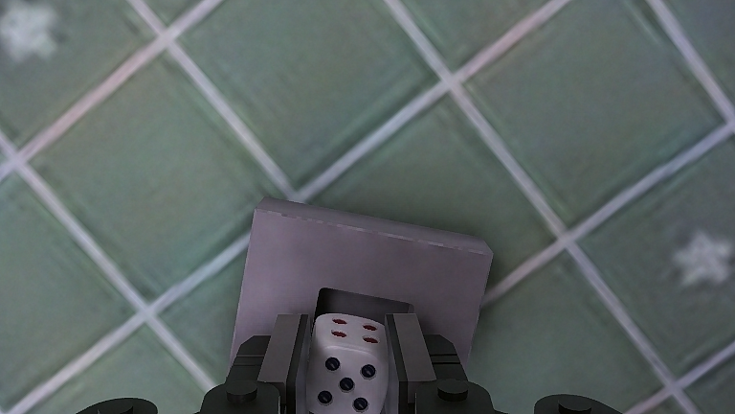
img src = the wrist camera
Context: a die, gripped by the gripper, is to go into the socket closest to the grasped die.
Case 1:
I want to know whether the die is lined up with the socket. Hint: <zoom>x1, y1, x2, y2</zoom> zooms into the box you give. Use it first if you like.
<zoom>230, 164, 480, 414</zoom>
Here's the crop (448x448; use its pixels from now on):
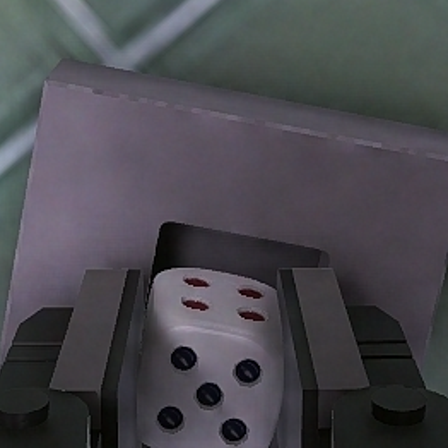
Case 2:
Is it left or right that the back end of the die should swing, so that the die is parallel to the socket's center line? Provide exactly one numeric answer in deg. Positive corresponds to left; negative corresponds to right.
1
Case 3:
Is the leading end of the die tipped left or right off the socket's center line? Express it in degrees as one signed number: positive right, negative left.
-1
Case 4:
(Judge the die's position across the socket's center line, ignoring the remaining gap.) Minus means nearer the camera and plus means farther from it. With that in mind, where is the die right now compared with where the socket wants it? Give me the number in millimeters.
+1.7 mm
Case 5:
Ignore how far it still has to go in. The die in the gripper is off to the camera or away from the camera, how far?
Away from the camera, 1.7 mm.
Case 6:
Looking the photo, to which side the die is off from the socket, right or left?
Left
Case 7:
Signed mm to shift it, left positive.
-2.6 mm
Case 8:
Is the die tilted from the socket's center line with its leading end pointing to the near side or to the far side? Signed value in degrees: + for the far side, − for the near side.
-3
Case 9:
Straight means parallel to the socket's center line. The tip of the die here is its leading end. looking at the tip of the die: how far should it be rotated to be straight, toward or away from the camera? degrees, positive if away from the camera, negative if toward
+3°
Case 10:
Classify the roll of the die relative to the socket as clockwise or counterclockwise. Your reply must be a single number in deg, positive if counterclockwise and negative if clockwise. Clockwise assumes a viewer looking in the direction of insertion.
-1
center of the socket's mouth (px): (230, 316)
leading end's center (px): (209, 332)
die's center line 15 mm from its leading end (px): (209, 386)
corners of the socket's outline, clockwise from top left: (160, 219), (332, 251), (297, 411), (130, 381)
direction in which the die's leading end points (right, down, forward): [-0.02, -0.23, 0.97]
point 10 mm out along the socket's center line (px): (229, 347)
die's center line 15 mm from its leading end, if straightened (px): (206, 380)
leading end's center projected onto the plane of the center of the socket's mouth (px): (210, 328)
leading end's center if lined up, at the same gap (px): (230, 320)
